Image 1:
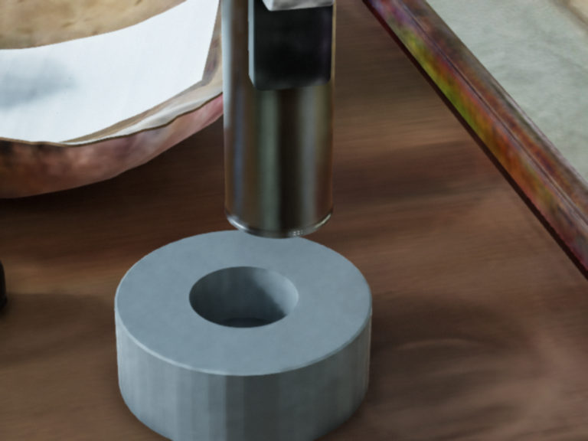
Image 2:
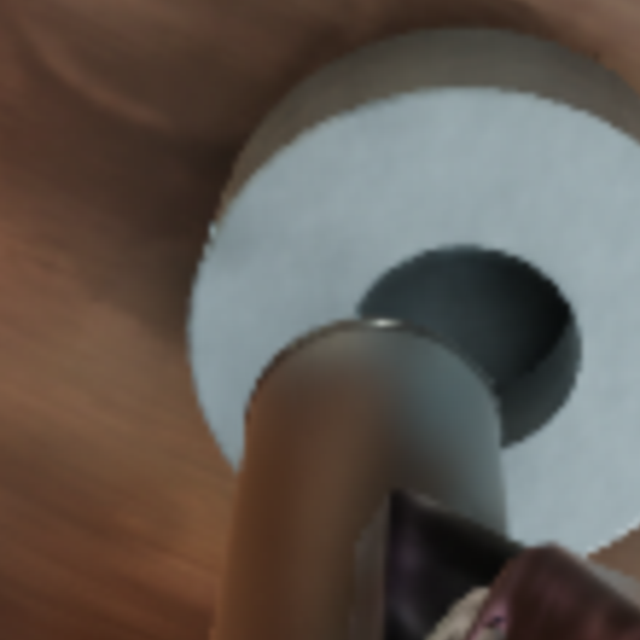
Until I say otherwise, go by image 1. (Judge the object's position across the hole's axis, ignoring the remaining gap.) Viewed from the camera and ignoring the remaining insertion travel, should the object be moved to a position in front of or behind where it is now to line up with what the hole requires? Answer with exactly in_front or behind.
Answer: in_front
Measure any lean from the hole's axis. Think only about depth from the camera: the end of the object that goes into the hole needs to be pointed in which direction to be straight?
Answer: Toward the camera
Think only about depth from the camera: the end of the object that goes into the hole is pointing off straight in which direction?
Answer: Away from the camera
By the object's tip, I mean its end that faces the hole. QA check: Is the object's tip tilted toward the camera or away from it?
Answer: The tip is tilted 2° away from the camera.
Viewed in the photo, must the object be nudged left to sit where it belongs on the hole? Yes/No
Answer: Yes
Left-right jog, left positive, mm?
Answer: 11 mm
